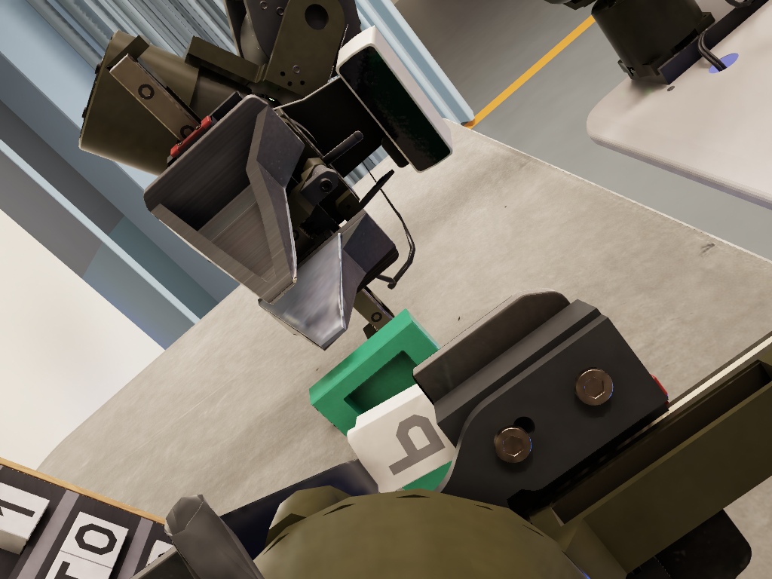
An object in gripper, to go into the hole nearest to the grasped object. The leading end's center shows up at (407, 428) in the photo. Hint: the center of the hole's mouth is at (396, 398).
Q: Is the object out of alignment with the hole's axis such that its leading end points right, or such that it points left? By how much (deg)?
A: right, 5°
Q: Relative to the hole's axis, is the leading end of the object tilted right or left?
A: right
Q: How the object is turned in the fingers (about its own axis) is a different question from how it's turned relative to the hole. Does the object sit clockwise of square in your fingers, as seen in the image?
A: Yes
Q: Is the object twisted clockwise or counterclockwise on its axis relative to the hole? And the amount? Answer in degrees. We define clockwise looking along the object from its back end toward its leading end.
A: clockwise, 10°
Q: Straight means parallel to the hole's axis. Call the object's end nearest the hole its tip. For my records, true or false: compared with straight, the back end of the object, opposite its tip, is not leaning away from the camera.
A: True
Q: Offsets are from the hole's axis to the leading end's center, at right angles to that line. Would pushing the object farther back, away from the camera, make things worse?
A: No
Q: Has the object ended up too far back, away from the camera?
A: No
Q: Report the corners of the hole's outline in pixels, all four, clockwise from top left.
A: (342, 399), (402, 349), (448, 397), (390, 444)
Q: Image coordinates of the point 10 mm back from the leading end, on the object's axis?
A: (408, 441)
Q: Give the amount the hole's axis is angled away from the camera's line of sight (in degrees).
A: 32°
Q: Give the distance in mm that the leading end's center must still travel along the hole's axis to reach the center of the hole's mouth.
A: 24.3 mm
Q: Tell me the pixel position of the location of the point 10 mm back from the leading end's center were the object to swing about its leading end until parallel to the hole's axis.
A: (414, 447)
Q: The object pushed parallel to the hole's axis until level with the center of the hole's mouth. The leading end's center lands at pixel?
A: (393, 389)
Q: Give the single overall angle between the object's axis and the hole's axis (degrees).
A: 16°
